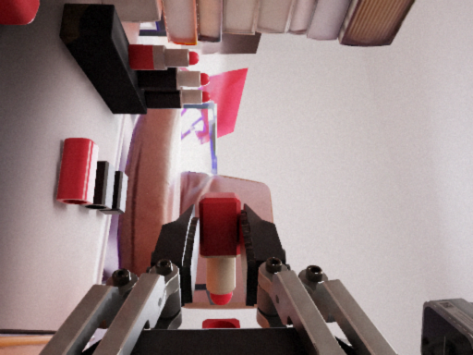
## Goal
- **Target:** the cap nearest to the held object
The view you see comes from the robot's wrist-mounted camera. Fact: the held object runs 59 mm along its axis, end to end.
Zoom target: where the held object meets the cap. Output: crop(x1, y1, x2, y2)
crop(140, 205, 290, 355)
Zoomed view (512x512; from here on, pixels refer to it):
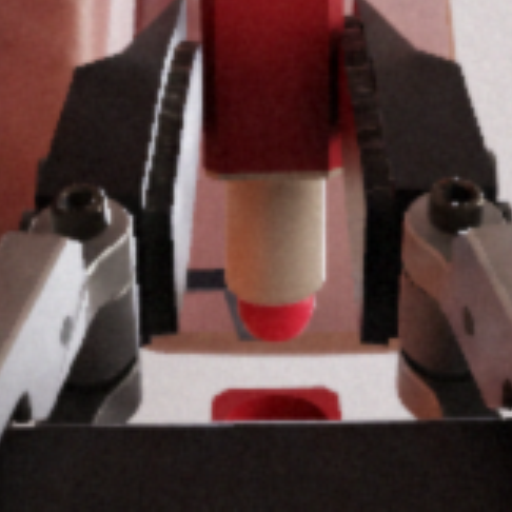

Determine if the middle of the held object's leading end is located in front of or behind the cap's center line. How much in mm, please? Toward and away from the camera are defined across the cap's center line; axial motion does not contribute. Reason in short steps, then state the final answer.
Leading end at [276, 335], cap at [276, 426]
Gap along the axis ≈ 12.7 mm
Pushed straight in, it lands at [276, 409]
Its miss has a component of 17.1 px away from the viewer
Scale that way ≈ 3.92 px/mm
Offset = 17.1 / 3.92 = 4.4 mm
Answer: behind, 4.4 mm

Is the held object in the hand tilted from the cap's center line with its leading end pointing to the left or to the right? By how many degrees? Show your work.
Leading end at [276, 335]
50 mm back along its center line: [272, 25]
If it were straight, that would be at [275, 27]
The difference has a component of 2.4 px to the left
At about 6.63 px/mm, that's 2.4 / 6.63 = 0.4 mm
Its rear end leans asin(0.4 / 50) = 0° that way
Answer: 0 degrees
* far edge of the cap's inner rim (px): [276, 394]
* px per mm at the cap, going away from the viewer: 4.0
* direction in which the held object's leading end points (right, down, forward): [0.00, 0.99, 0.13]
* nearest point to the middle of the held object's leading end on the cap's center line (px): [275, 351]
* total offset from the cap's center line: 4.4 mm
